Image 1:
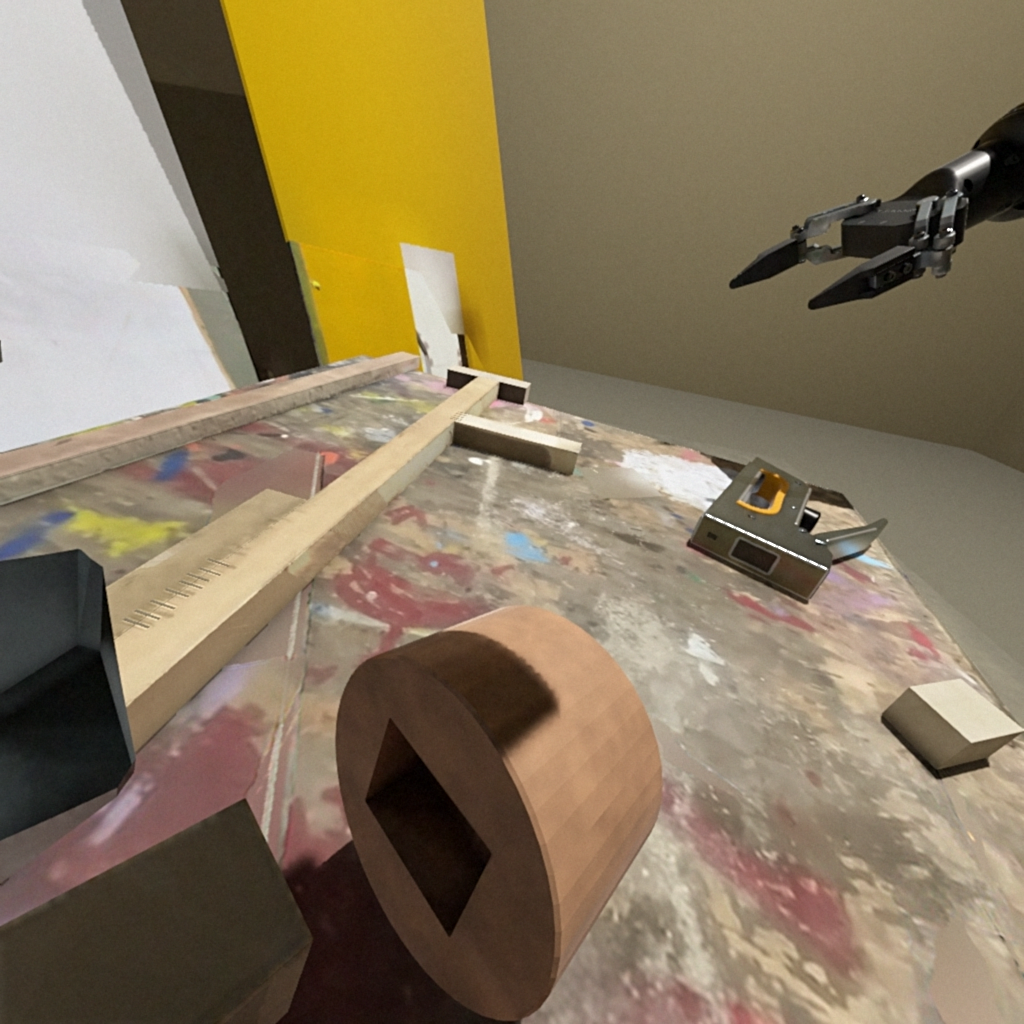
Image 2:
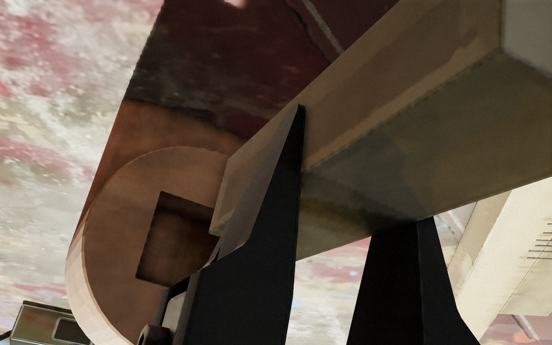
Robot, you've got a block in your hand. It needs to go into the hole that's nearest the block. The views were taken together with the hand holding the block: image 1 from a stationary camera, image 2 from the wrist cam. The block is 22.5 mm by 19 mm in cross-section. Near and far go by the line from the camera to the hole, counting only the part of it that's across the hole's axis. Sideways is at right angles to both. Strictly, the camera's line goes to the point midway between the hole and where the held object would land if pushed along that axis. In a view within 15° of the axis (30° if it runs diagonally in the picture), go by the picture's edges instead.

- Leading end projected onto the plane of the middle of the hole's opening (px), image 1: x=387, y=813
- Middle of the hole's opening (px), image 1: x=418, y=823
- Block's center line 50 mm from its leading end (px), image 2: x=386, y=136
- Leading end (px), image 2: x=261, y=210
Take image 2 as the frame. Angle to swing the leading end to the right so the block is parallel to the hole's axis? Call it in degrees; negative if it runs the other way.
-2
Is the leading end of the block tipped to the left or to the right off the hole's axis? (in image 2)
Right
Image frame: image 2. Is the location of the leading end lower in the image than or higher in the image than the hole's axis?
Higher
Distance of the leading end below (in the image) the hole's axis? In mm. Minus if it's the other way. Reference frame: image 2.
-6
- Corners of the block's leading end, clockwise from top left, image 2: x=227, y=158, x=309, y=190, x=295, y=262, x=207, y=233
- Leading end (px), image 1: x=266, y=899
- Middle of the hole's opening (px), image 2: x=198, y=248
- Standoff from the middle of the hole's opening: 21 mm
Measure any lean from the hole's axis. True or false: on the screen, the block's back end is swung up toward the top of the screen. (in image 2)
False
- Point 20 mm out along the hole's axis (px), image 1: x=299, y=915
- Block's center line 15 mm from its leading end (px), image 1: x=136, y=992
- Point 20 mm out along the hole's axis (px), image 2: x=226, y=230
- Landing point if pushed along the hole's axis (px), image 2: x=228, y=230
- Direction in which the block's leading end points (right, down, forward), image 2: [-0.42, 0.29, 0.86]
